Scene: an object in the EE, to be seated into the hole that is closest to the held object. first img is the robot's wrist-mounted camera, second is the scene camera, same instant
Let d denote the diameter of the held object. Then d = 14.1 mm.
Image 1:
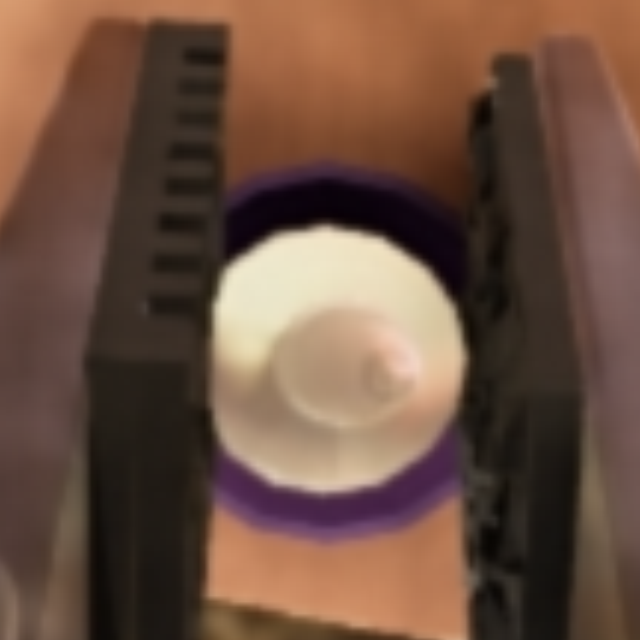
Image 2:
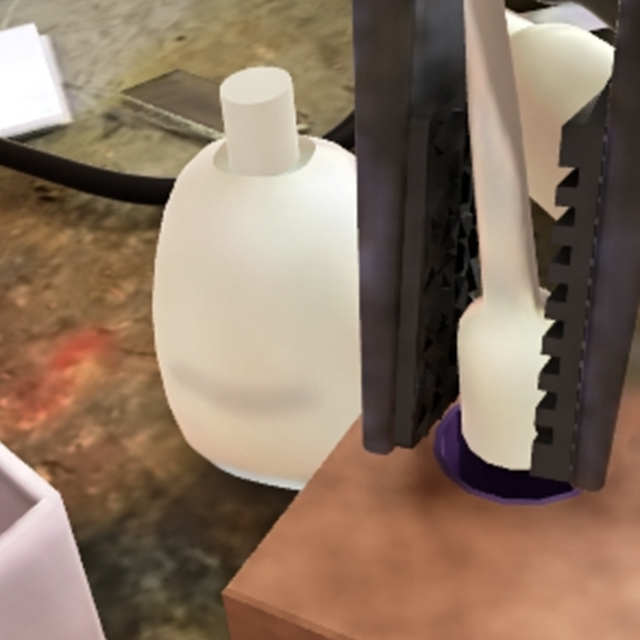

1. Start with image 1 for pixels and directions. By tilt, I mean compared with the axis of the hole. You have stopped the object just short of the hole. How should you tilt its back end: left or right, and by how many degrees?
Left, 2°

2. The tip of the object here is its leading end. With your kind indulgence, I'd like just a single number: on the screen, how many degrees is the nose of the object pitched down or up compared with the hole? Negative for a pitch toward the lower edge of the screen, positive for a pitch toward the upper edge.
-5°
